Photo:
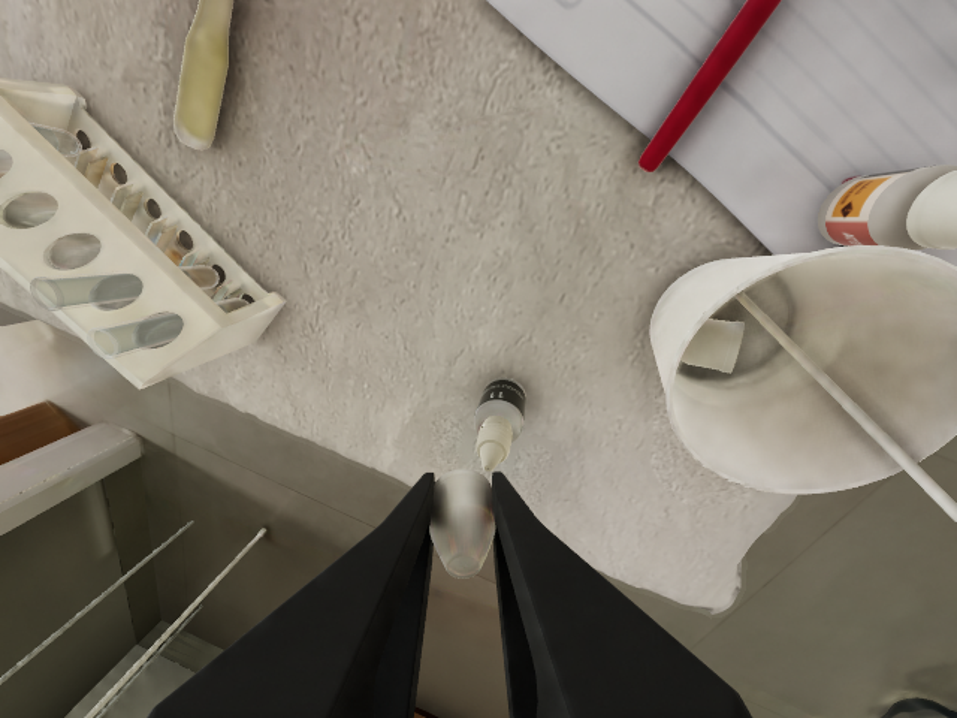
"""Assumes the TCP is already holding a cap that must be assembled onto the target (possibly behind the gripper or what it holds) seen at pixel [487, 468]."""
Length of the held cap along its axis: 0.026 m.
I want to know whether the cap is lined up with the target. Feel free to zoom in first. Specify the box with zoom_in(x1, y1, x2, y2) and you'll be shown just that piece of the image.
zoom_in(350, 410, 540, 600)
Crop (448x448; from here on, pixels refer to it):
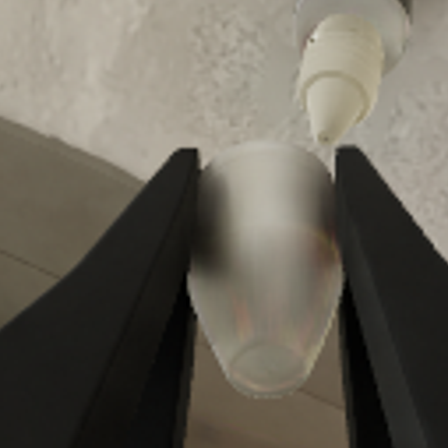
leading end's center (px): (264, 195)
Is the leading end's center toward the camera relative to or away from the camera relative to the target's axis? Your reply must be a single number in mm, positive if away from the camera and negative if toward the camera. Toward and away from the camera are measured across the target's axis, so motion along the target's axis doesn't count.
-1
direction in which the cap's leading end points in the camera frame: [-0.06, -0.37, 0.93]
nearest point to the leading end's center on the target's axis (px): (304, 214)
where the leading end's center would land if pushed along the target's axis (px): (290, 122)
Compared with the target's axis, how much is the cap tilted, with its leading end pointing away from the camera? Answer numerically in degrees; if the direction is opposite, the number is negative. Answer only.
4.4
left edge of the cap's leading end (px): (193, 184)
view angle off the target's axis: 40.8°
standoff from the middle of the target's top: 16 mm
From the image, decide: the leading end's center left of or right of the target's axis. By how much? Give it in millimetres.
6 mm left
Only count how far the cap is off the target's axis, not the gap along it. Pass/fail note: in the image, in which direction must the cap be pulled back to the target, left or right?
Right
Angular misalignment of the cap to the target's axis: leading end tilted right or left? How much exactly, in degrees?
14.8° left
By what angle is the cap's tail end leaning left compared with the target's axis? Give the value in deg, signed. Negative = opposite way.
-14.8
